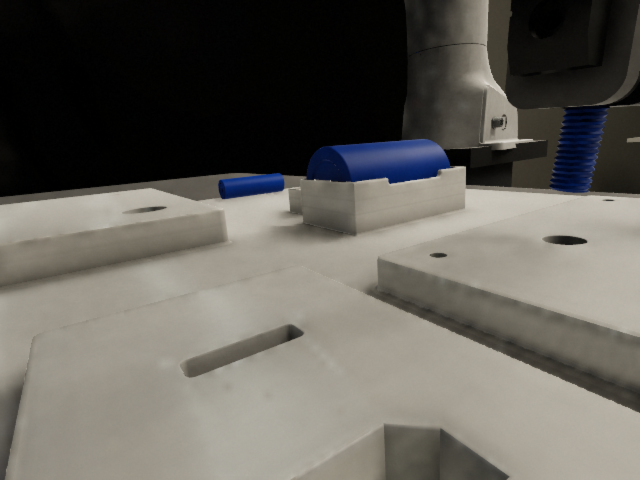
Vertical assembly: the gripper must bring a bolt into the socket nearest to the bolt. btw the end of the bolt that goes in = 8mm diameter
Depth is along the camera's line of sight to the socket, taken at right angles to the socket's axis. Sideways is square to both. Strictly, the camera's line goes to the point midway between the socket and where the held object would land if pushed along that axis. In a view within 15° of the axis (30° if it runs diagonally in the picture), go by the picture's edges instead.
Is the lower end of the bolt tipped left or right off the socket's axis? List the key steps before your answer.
Lower end at (568,189)
10 mm back along its center line: (578,144)
If it were straight, that would be at (572,144)
The difference has a component of 5.7 px right
At about 5.44 px/mm, that's 5.7 / 5.44 = 1.0 mm
Its top leans asin(1.0 / 10) = 6° that way, so its lower end points left
Answer: left
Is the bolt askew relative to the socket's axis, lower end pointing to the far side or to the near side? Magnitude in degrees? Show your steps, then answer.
If it were straight, the bolt would be seen about 82° from end-on
It's seen about 80° from end-on
Its top leans 82 - 80 = 2° to the near side, so its lower end points to the far side
Answer: far side, 2°
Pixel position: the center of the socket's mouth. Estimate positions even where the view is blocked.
(563,239)
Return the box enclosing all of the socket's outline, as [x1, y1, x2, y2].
[542, 235, 586, 244]
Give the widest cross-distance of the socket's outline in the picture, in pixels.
44 px
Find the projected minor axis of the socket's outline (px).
9 px
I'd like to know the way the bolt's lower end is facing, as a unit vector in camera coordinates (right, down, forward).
[0.01, 0.94, 0.34]
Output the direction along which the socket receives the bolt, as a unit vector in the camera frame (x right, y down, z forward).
[0.07, 0.97, 0.24]
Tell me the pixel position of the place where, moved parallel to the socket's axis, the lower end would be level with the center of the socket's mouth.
(564,239)
